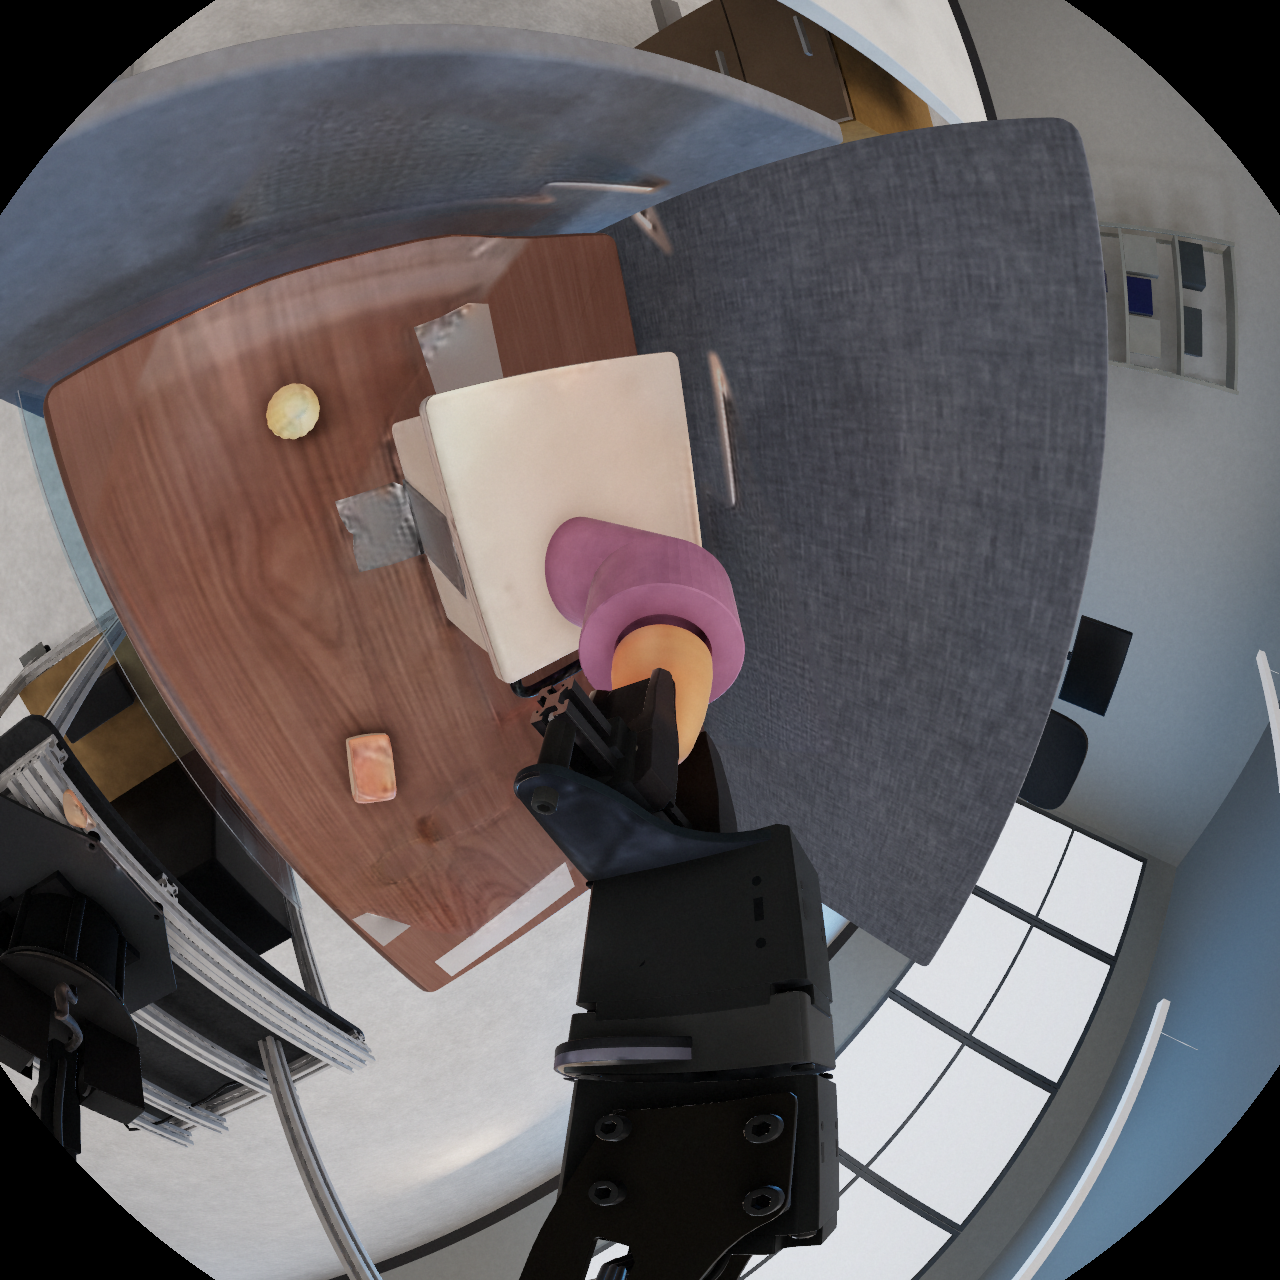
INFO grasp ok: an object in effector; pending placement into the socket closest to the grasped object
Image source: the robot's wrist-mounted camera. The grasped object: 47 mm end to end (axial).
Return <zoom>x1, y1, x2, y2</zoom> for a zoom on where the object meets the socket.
<zoom>590, 570, 760, 740</zoom>
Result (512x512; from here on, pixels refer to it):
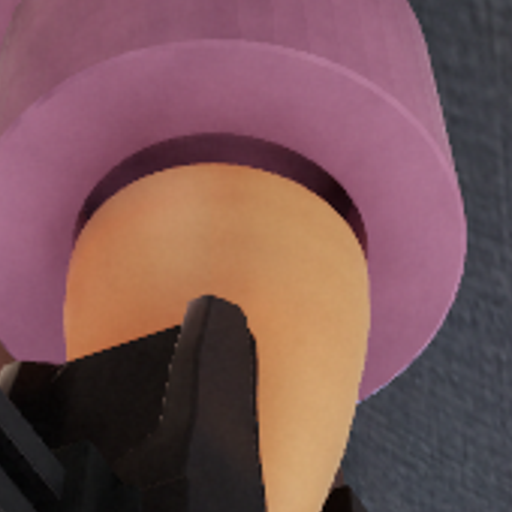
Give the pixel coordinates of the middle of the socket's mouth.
[215, 261]
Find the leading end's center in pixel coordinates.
[214, 285]
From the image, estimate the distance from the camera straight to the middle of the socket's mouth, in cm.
19.8 cm
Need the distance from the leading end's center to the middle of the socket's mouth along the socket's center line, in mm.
7.8 mm
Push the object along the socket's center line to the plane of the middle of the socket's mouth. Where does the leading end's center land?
[214, 246]
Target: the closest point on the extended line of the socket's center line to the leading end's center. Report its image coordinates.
[216, 300]
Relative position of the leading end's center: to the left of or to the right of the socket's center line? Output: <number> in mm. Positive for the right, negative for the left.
-0.2
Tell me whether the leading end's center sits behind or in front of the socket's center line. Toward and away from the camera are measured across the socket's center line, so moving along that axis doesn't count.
in front
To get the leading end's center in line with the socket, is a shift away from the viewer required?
yes
